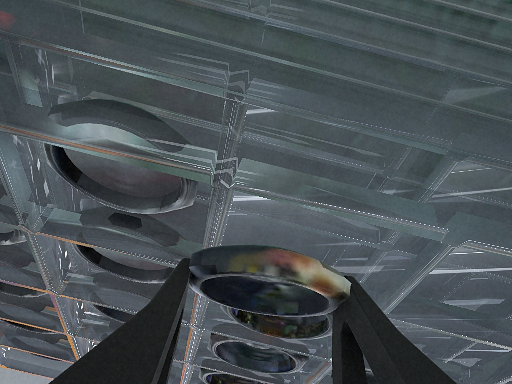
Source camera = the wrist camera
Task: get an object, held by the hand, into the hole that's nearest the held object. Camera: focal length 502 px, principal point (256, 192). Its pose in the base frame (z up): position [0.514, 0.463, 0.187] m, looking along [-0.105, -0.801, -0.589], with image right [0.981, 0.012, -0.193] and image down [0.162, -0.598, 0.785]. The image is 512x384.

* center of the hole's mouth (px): (312, 257)
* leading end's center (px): (268, 264)
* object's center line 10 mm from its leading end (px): (264, 294)
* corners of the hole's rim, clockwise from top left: (228, 186), (442, 241), (376, 311), (211, 269)
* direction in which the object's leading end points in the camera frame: [0.14, -0.89, 0.44]
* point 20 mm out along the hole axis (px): (304, 312)
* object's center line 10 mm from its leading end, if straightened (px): (263, 291)
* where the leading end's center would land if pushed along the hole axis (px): (272, 246)
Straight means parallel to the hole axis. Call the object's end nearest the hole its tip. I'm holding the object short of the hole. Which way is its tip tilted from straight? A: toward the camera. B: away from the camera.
A
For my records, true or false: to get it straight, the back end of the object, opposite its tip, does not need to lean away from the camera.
True
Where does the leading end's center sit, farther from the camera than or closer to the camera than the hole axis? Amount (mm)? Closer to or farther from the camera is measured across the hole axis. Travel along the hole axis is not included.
closer, 2 mm
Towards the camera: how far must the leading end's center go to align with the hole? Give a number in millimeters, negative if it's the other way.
-2
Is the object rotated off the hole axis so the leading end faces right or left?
left
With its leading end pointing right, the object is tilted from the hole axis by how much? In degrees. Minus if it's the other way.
-3
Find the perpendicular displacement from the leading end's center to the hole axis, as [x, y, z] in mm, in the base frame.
[13.9, -2.6, 0.0]
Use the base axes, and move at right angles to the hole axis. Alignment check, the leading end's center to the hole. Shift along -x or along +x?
+x
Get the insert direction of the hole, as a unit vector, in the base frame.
[0.00, 0.00, -1.00]
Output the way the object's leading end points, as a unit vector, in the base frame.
[-0.05, 0.18, -0.98]
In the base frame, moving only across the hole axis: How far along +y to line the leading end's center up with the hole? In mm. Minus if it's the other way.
-3
